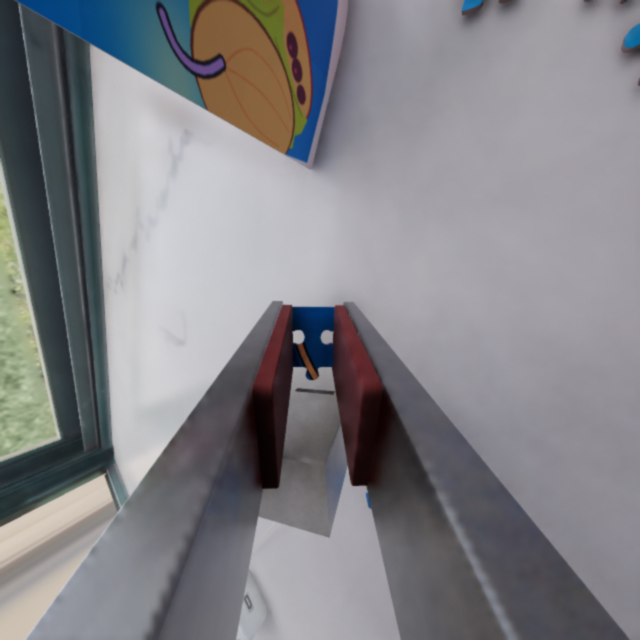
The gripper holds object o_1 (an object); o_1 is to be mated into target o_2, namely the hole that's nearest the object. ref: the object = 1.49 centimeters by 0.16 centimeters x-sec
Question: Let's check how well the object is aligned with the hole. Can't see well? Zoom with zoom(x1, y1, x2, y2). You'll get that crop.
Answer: zoom(200, 280, 410, 490)
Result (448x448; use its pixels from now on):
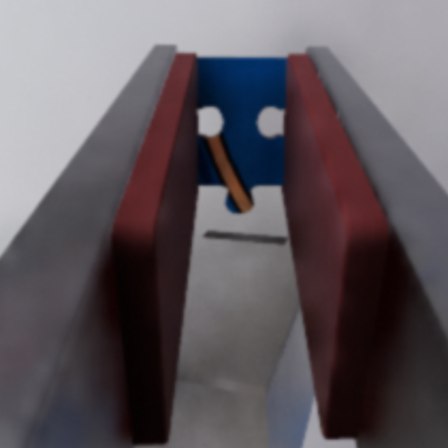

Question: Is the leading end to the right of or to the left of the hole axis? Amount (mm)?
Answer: 0.6 mm left
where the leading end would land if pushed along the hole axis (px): (243, 269)
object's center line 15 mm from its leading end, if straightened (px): (232, 120)

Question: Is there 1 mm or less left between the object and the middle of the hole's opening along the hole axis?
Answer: no

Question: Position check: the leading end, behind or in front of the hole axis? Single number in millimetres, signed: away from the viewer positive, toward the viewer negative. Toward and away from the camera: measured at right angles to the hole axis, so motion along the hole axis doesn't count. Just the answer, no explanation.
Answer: -11.4

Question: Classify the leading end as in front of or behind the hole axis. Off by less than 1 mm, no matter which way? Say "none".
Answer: in front

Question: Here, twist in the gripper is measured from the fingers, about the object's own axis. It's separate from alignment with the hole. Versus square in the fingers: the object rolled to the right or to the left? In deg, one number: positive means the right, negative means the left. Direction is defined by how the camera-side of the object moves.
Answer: 0
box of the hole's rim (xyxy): [201, 230, 288, 244]
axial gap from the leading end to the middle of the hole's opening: 9.8 mm

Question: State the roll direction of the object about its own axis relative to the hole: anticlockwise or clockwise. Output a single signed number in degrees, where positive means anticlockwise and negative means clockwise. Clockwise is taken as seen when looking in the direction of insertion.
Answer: 21
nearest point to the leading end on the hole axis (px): (240, 187)
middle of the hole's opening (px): (244, 237)
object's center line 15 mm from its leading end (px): (240, 119)
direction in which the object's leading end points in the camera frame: [-0.01, 0.99, 0.12]
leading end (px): (239, 212)
